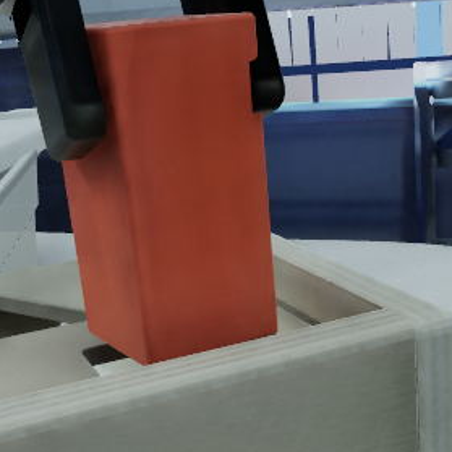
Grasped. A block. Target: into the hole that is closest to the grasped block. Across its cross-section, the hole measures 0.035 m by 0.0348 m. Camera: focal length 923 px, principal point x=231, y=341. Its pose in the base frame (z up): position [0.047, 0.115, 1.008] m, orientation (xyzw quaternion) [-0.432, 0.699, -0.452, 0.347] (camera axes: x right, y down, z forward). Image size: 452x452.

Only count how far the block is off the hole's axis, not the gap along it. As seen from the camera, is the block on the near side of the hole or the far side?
near
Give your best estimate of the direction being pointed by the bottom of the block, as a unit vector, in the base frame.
[0.01, 0.01, -1.00]
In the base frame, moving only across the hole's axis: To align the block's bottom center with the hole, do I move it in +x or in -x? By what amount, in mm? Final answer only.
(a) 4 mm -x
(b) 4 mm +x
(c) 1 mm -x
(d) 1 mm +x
b
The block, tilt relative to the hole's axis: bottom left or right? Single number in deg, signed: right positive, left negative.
-1
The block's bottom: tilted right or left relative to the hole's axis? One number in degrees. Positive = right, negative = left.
-1
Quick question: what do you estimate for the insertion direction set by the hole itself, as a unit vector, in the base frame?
[0.00, 0.00, -1.00]
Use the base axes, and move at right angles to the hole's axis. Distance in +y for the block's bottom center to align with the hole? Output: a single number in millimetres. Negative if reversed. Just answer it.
-1
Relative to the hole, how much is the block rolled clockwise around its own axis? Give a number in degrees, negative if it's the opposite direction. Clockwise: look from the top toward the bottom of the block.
-9
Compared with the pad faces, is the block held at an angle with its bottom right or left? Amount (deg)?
0°
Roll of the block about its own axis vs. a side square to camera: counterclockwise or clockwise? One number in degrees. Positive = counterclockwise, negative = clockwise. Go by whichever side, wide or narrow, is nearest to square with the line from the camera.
27
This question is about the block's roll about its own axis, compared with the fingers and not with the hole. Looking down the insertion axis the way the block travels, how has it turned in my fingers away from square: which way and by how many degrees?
Counterclockwise, 7 degrees
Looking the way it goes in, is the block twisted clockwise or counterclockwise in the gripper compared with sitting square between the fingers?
It's twisted counterclockwise in the gripper.
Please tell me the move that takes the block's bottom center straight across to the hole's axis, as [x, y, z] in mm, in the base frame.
[4.1, -0.6, 0.0]
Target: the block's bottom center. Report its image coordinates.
x=181, y=334
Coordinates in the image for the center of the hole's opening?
x=180, y=356
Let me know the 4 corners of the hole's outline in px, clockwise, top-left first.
x=79, y=350, x=225, y=317, x=292, y=363, x=124, y=406
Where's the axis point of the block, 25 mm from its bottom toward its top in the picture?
x=167, y=212
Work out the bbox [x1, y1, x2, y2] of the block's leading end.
[87, 301, 280, 374]
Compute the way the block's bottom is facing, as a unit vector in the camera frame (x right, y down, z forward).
[0.08, 0.93, 0.36]
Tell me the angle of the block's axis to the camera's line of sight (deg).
70
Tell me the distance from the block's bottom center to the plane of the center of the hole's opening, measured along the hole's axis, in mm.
6
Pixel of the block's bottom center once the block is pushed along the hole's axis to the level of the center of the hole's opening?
x=184, y=363
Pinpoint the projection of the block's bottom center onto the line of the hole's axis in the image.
x=177, y=327
